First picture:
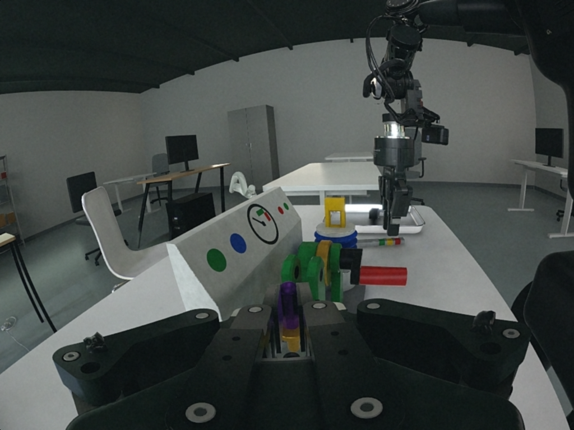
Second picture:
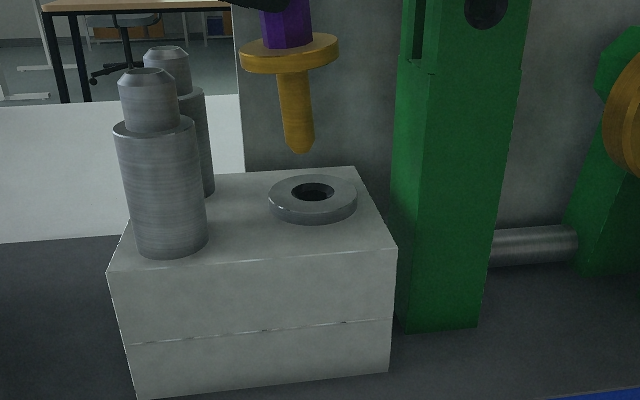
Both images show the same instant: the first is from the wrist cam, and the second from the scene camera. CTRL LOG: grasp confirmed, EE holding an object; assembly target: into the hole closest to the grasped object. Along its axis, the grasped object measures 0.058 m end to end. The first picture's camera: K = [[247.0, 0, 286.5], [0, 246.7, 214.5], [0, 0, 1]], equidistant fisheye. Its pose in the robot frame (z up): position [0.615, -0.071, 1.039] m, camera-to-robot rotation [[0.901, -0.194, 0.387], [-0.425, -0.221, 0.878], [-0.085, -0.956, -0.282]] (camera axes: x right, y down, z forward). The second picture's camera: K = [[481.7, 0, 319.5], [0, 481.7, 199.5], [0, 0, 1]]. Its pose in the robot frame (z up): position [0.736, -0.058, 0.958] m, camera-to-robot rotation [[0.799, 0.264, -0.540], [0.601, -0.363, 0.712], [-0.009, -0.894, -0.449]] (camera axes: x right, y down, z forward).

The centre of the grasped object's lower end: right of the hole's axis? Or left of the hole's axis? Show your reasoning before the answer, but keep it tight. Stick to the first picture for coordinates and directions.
Lower end at (294, 349), hole at (291, 358)
Gap along the axis ≈ 14.5 mm
Pushed straight in, it lands at (295, 362)
Its miss has a component of 3.6 px right
Scale that way ≈ 1.42 px/mm
Offset = 3.6 / 1.42 = 2.5 mm
So: Right
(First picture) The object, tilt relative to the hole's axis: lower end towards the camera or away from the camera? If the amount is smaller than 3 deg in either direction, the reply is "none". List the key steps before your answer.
Lower end at (294, 349)
50 mm back along its center line: (289, 295)
If it were straight, that would be at (288, 289)
The difference has a component of 5.3 px towards the camera
At about 1.02 px/mm, that's 5.3 / 1.02 = 5.2 mm
Its back end leans asin(5.2 / 50) = 6° that way, so its lower end points away from the camera
So: Away
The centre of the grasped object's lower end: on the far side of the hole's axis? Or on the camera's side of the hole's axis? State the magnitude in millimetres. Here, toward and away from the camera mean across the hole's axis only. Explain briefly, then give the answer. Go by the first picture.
The first picture: lower end at (294, 349), hole at (291, 358)
The second picture: lower end at (301, 150), hole at (312, 191)
Let g be the gap along the axis, d the offset away from the first picture's camera, and s the offset to the right in the first picture
s ≈ 2.6 mm
In the first picture it looks 5.8 mm out along the axis: 0.65 g + 0.76 d - 0.01 s = 5.8
In the second picture it looks -2.8 mm across the axis (right is positive): 0.86 d + 0.5 s = -2.8
Solving: g = 14.5 mm, d = -4.8 mm
So: 4.8 mm to the camera's side
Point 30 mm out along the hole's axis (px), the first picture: (288, 329)
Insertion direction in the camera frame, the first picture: [0.08, 0.96, 0.28]
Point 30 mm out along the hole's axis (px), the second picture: (311, 88)
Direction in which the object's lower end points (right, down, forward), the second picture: [0.10, 0.86, 0.50]
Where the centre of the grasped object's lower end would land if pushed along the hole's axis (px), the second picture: (303, 198)
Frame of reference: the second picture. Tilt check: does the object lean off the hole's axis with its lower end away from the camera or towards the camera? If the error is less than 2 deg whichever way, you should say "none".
Away
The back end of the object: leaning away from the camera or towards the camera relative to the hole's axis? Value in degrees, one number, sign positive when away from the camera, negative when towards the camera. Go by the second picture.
-3
